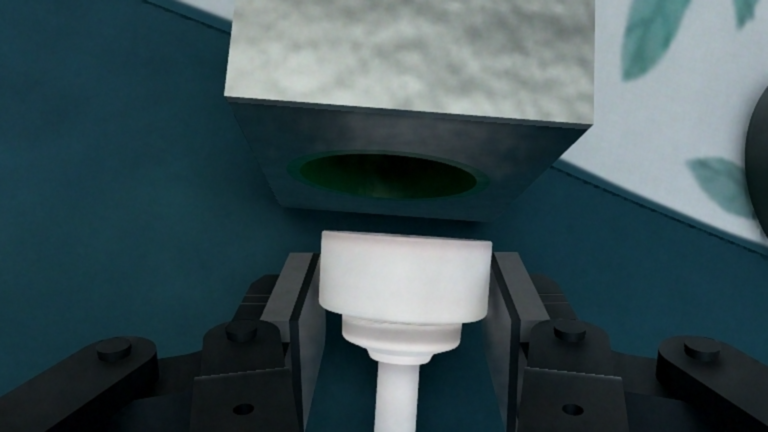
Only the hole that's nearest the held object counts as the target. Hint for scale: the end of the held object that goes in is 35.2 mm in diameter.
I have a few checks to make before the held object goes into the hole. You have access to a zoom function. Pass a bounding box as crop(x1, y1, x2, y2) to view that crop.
crop(220, 32, 620, 432)
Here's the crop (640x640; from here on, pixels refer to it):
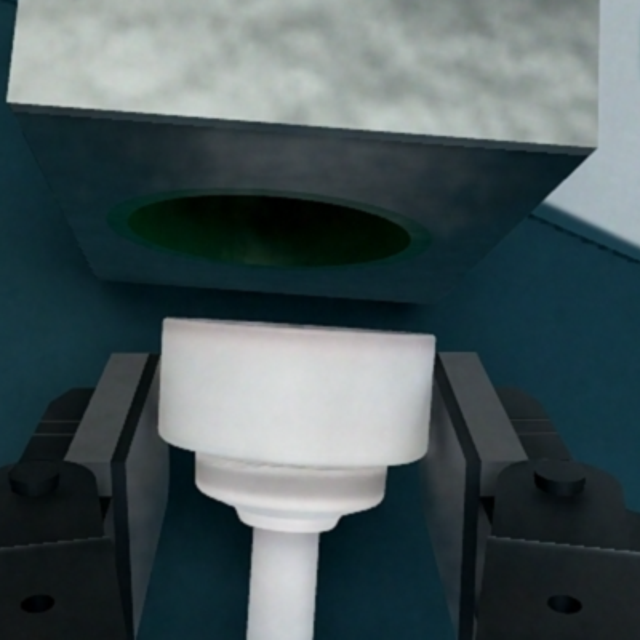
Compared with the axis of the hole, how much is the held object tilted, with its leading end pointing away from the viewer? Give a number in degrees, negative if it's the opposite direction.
-11
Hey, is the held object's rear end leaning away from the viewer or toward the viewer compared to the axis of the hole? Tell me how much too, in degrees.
away, 11°
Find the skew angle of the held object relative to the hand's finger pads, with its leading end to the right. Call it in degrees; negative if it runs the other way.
4
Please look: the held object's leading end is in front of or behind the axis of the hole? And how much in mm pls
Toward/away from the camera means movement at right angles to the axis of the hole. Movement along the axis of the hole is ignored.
0 mm
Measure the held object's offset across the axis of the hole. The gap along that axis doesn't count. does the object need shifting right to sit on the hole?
no
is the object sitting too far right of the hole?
yes
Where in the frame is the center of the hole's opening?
(268, 234)
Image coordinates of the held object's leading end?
(298, 325)
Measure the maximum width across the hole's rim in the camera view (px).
282 px
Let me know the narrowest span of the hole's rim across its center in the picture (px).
69 px
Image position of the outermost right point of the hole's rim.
(410, 243)
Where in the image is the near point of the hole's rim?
(268, 195)
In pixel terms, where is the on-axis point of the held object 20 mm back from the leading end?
(289, 479)
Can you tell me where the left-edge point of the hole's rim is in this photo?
(127, 225)
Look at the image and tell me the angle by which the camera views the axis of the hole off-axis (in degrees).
76°
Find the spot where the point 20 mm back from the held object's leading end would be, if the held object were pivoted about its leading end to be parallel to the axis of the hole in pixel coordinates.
(289, 481)
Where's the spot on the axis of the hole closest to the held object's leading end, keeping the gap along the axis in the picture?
(262, 323)
